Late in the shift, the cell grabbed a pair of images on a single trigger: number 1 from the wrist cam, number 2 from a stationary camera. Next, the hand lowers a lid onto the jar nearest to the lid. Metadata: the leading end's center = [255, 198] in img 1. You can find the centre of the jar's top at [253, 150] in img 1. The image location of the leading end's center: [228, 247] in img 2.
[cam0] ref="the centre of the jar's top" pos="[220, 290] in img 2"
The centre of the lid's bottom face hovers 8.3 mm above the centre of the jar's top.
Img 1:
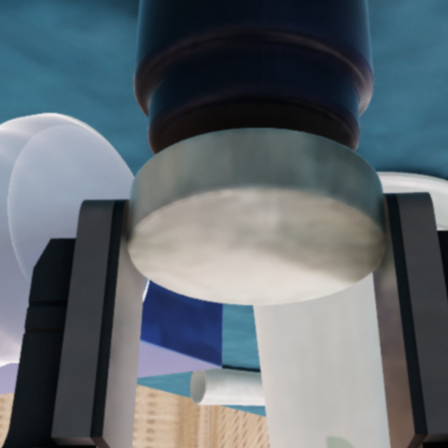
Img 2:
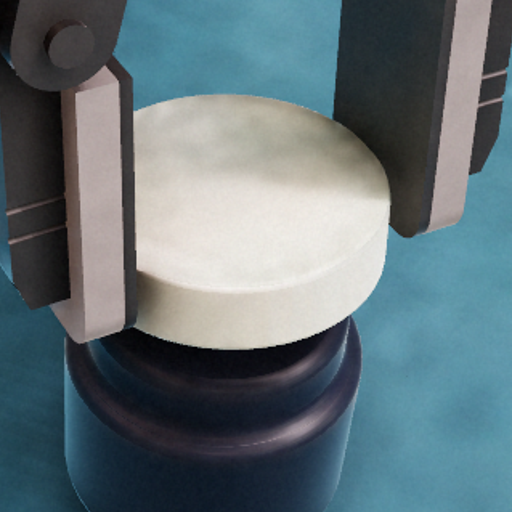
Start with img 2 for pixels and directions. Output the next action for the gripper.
Swing the lid's rear end 3° right and 6° closer to the camera, pivoting on its leading end. Then push it straight on.
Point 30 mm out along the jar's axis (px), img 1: [254, 330]
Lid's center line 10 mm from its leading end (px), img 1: [256, 254]
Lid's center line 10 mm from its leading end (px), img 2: [230, 185]
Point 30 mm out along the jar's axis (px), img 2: [237, 118]
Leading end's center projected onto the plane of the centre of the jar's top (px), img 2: [224, 292]
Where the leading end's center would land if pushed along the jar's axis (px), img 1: [255, 151]
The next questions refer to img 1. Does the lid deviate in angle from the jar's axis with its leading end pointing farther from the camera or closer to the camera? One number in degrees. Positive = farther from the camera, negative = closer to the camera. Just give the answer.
7
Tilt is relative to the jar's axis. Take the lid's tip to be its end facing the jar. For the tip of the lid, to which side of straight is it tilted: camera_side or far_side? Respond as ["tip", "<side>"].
["tip", "far_side"]
